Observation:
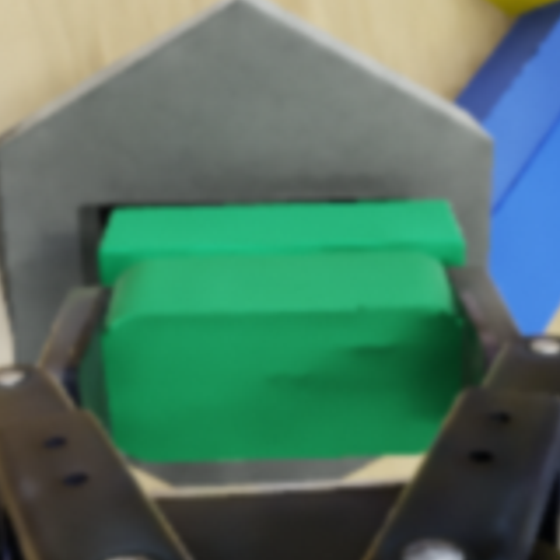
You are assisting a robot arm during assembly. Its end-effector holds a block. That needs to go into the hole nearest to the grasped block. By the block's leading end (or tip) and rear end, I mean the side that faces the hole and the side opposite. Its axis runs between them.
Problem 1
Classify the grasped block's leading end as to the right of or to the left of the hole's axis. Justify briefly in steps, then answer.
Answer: Leading end at (282, 279), hole at (247, 283)
Gap along the axis ≈ 6.7 mm
Pushed straight in, it lands at (281, 268)
Its miss has a component of 33.6 px right
Scale that way ≈ 5.03 px/mm
Offset = 33.6 / 5.03 = 6.7 mm
So: Right

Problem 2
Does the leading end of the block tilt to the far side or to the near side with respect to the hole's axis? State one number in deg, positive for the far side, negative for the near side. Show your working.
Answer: Leading end at (282, 279)
30 mm back along its center line: (284, 357)
If it were straight, that would be at (283, 338)
The difference has a component of 19.3 px to the far side
At about 5.56 px/mm, that's 19.3 / 5.56 = 3.5 mm
Its rear end leans asin(3.5 / 30) = 7° that way, so its leading end points to the near side
So: -7

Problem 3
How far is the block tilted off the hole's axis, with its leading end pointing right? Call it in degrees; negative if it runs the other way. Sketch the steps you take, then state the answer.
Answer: Leading end at (282, 279)
30 mm back along its center line: (284, 357)
If it were straight, that would be at (283, 338)
The difference has a component of 1.7 px right
At about 6.0 px/mm, that's 1.7 / 6.0 = 0.3 mm
Its rear end leans asin(0.3 / 30) = 1° that way, so its leading end points left
So: -1

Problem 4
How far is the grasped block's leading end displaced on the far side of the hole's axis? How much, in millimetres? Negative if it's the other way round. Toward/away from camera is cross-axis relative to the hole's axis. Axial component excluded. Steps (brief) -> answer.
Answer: Leading end at (282, 279), hole at (247, 283)
Gap along the axis ≈ 6.7 mm
Pushed straight in, it lands at (281, 268)
Its miss has a component of 15.5 px to the near side
Scale that way ≈ 4.76 px/mm
Offset = 15.5 / 4.76 = 3.3 mm
So: -3.3
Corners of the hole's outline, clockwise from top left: (77, 204), (413, 198), (410, 357), (89, 364)
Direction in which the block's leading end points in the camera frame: [-0.02, -0.41, 0.91]
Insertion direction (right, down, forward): [-0.01, -0.30, 0.95]
